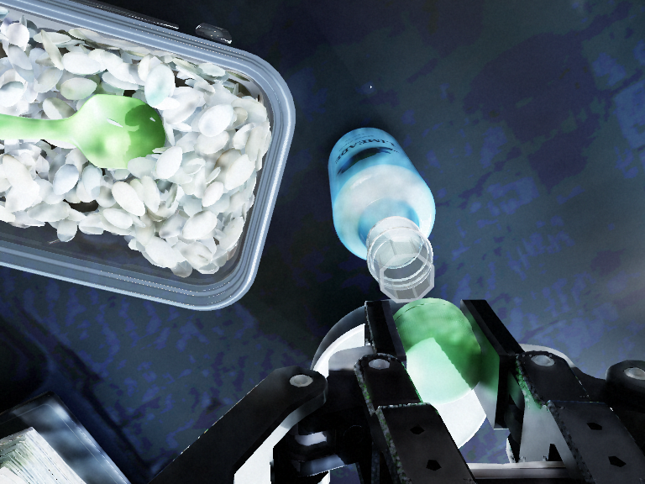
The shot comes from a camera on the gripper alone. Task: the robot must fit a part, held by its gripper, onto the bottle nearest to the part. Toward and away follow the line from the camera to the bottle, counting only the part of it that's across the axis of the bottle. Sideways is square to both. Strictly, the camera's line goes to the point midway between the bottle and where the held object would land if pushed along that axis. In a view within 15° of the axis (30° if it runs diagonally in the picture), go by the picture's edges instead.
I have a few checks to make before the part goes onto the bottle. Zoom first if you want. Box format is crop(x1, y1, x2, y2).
crop(340, 210, 540, 410)
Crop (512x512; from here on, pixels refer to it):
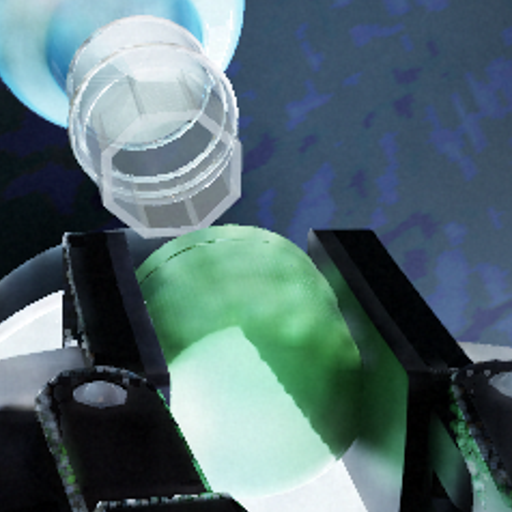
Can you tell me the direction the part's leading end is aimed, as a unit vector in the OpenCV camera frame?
[-0.01, -0.40, 0.91]
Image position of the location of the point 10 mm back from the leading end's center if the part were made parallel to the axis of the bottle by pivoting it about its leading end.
(239, 363)
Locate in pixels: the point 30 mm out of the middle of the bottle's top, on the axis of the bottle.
(212, 288)
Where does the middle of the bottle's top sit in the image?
(171, 175)
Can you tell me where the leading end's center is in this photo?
(222, 315)
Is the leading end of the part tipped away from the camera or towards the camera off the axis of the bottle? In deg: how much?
towards, 1°
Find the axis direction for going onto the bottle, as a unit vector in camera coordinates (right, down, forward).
[-0.02, -0.39, 0.92]
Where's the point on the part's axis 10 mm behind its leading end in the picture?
(239, 364)
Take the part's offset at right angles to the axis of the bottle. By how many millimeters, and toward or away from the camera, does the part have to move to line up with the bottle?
4 mm toward the camera.
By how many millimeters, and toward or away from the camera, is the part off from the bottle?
4 mm away from the camera.
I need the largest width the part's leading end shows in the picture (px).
211 px
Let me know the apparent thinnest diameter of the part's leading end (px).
174 px
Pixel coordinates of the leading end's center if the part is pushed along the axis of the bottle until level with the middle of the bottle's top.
(179, 196)
